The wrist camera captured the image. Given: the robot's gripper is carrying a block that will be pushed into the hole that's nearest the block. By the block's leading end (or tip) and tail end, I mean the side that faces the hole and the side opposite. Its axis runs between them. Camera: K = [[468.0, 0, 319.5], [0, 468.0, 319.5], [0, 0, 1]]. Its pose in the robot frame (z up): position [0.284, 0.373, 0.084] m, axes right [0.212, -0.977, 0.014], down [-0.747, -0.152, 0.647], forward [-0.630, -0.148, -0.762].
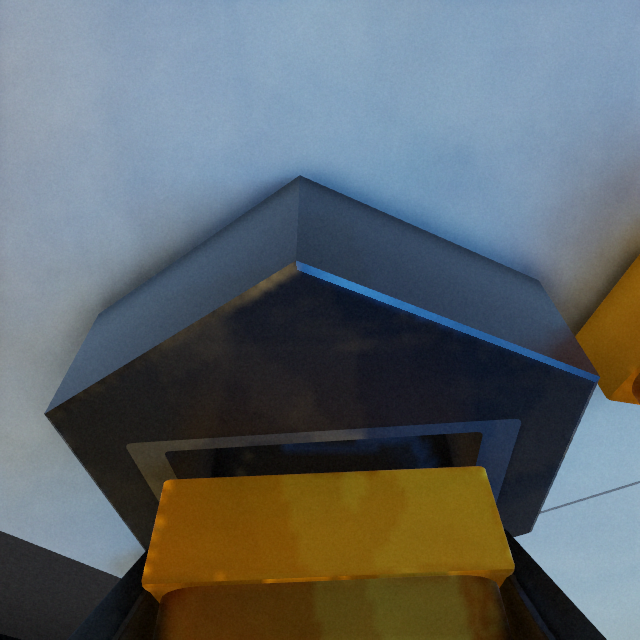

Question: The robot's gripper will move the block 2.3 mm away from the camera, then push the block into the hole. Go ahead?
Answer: Not yet. That move goes the wrong way. Tilt the block's tail end 3.1° toward the camera, pivoting on its leading end. Roll it 2.6° counterclockwise, as seen from its tail end. Move the block 2.3 mm toward the camera. Then slide it straight in.
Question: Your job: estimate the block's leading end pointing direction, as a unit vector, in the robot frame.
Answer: [0.05, 0.02, -1.00]
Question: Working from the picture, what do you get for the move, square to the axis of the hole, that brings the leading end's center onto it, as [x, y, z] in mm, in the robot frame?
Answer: [2.3, 0.2, 0.0]
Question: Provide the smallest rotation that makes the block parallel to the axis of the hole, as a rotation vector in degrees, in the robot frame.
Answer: [-1, 3, 0]
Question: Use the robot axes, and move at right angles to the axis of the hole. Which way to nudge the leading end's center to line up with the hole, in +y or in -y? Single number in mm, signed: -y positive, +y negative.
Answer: -0.2
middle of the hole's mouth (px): (327, 484)
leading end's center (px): (326, 507)
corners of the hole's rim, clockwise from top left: (163, 451), (483, 431), (464, 512), (202, 527)
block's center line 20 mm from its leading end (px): (330, 613)
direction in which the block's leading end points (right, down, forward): [-0.03, -0.69, 0.73]
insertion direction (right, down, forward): [-0.01, -0.65, 0.76]
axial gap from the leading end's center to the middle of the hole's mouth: 4.1 mm
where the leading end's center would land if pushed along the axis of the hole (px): (325, 490)
